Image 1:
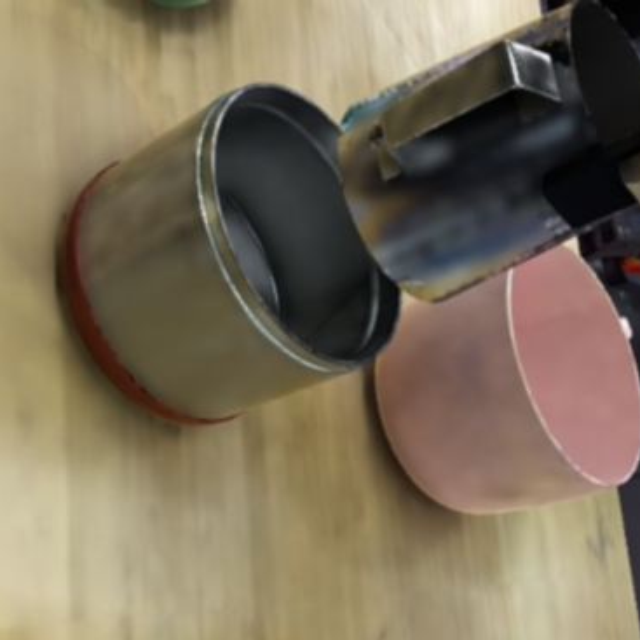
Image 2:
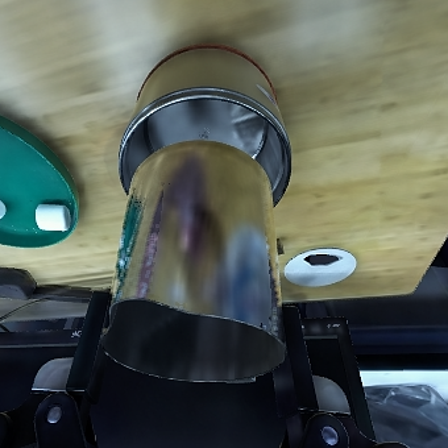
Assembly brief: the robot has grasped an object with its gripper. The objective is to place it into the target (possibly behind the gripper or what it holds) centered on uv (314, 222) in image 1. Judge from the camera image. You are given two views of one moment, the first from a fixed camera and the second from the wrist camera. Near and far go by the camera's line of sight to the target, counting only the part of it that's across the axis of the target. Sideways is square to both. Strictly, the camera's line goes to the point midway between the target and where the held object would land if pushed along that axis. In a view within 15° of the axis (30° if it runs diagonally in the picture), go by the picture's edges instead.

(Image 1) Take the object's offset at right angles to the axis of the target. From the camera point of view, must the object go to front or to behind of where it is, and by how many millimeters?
To front, 8 mm
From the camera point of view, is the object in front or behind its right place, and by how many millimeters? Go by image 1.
Behind, 8 mm
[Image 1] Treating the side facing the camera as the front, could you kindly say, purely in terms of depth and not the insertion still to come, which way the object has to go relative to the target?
Toward the front
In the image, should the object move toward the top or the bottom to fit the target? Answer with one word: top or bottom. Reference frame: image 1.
top
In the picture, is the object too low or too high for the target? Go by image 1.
It's too low in the picture.
